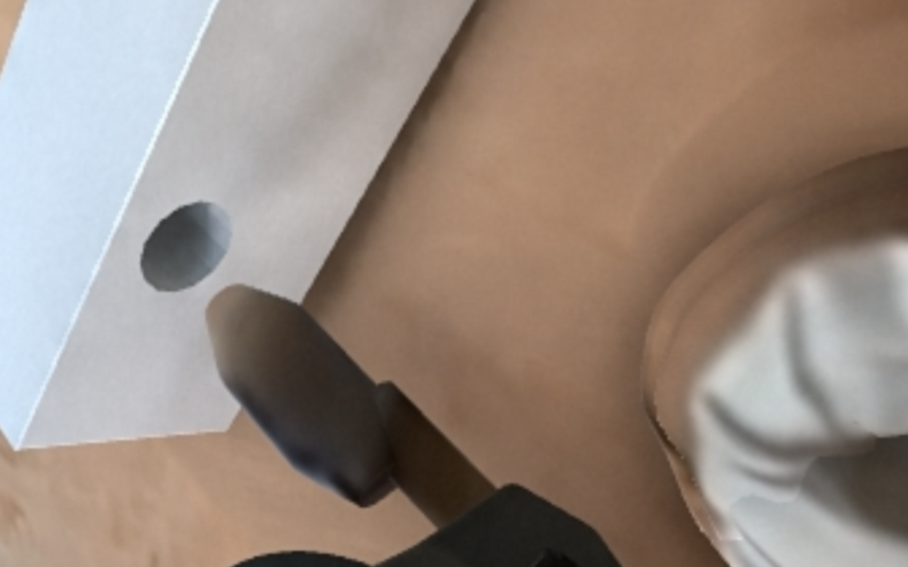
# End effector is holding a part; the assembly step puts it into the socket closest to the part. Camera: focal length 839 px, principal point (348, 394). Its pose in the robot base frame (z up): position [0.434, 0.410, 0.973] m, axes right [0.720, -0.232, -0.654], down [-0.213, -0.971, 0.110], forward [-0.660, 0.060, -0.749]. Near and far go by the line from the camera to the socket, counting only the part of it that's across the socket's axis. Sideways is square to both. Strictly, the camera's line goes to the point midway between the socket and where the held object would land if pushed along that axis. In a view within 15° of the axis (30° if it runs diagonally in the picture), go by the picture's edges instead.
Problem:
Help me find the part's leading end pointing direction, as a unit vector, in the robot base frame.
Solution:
[-0.59, 0.81, 0.03]

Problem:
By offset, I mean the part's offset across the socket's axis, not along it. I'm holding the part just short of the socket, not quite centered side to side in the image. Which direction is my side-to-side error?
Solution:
Leftward.

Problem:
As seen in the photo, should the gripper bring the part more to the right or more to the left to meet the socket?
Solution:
It should bring it more to the right.

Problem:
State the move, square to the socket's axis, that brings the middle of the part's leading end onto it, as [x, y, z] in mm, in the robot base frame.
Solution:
[-0.2, -0.1, -3.7]

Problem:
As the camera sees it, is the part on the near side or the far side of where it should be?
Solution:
the near side

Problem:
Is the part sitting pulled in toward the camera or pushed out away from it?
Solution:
Pulled in toward the camera, 3 mm.

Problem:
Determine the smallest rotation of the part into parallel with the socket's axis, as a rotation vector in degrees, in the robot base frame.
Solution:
[-1, -1, 2]

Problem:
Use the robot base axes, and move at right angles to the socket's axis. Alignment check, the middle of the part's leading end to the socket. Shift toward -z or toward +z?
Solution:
-z

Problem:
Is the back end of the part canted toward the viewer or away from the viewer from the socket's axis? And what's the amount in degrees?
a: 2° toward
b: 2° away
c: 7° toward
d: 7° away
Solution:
b

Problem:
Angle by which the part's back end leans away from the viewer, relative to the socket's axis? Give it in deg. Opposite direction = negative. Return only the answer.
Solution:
2
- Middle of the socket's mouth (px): (187, 248)
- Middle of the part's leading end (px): (227, 305)
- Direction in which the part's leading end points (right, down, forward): [-0.63, -0.66, 0.42]
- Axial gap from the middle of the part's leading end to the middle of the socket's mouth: 17 mm
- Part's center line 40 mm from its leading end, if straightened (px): (383, 469)
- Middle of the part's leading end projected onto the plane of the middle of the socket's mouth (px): (171, 246)
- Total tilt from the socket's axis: 2°
